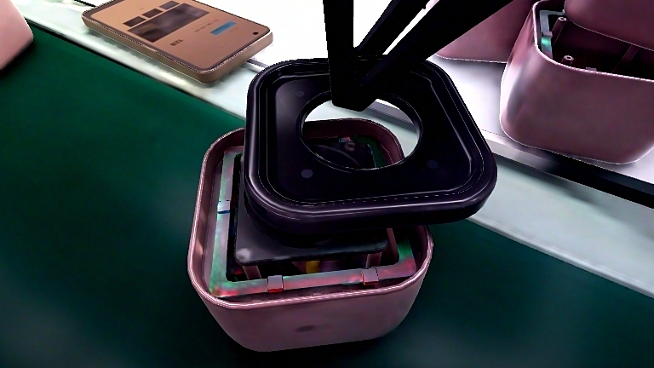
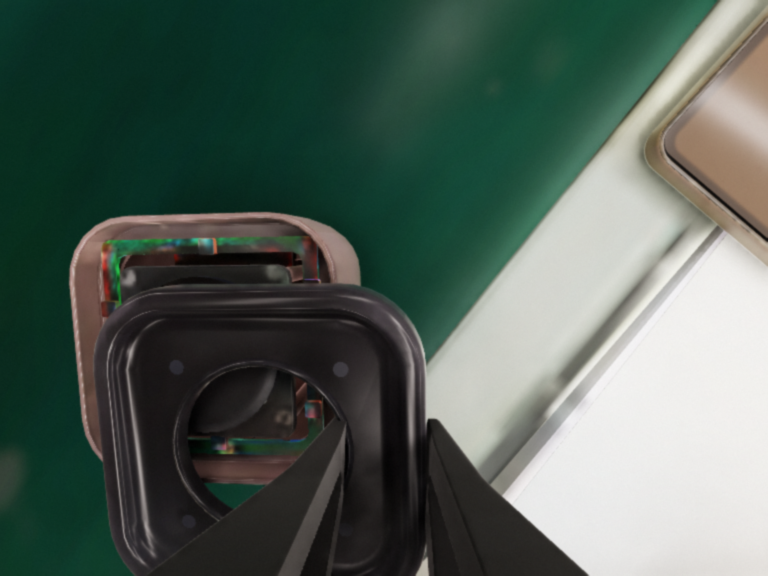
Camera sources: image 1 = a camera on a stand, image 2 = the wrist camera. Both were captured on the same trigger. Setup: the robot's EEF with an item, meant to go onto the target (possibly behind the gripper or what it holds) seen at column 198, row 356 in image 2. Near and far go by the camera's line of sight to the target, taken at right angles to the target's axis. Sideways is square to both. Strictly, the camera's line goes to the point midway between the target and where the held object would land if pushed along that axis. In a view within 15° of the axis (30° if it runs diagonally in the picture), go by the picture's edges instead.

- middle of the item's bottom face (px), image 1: (359, 134)
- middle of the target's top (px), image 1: (306, 186)
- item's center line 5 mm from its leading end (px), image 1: (360, 125)
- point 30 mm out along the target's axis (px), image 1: (300, 124)
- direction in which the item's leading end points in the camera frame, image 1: [-0.01, 0.62, 0.78]
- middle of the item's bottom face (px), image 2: (267, 440)
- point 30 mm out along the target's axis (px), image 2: (120, 394)
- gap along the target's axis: 0.37 cm
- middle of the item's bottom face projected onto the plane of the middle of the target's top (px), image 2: (272, 434)
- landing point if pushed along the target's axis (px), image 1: (358, 141)
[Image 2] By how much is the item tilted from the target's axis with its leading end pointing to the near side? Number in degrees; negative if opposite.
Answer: +1
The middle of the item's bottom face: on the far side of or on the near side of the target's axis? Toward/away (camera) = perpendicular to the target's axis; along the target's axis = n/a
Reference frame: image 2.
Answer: near side
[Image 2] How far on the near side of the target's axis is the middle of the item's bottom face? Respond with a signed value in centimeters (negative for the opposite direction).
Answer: +0.27
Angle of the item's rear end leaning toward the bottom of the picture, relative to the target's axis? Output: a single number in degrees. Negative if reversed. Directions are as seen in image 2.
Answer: +1
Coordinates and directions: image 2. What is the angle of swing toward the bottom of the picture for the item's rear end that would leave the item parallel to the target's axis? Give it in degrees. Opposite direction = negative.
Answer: -1
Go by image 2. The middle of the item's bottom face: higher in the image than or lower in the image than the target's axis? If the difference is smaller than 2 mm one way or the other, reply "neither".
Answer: lower
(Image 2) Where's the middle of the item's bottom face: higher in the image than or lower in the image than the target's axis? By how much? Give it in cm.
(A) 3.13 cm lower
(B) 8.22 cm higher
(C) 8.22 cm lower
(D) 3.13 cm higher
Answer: A
